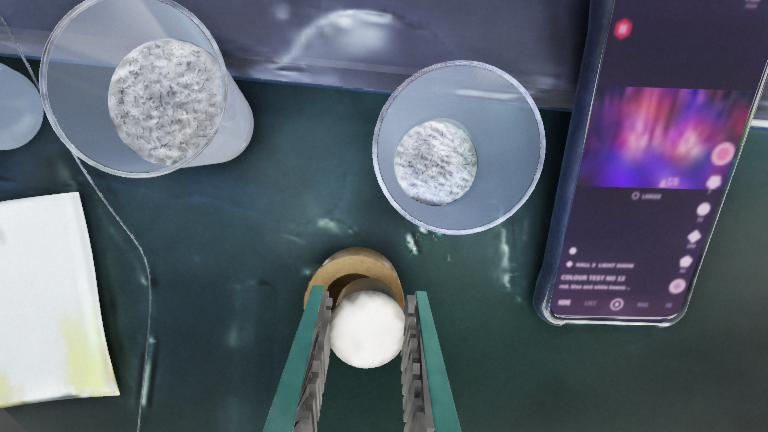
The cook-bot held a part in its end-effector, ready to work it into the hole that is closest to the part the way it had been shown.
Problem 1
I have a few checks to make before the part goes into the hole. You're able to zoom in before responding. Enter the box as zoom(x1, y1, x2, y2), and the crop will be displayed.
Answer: zoom(300, 230, 460, 390)
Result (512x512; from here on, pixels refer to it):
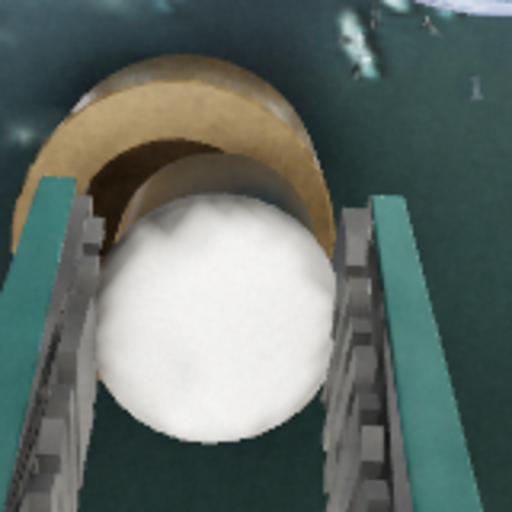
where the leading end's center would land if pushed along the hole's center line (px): (217, 238)
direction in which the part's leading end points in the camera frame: [-0.05, -0.09, 0.99]
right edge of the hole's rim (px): (276, 252)
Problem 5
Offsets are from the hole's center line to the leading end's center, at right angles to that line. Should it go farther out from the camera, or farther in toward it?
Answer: Farther out from the camera, 0.9 mm.
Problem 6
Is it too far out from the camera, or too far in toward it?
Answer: Too far in toward the camera, 0.9 mm.
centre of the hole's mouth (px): (173, 240)
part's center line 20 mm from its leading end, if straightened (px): (213, 307)
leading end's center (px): (216, 247)
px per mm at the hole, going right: 7.0
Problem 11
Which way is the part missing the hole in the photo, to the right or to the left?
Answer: It's missing it to the right.
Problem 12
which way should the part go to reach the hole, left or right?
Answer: left
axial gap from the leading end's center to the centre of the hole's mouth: 3.2 mm
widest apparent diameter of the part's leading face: 199 px
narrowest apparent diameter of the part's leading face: 190 px
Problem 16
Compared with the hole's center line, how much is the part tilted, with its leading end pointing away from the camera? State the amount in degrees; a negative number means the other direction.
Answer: -3
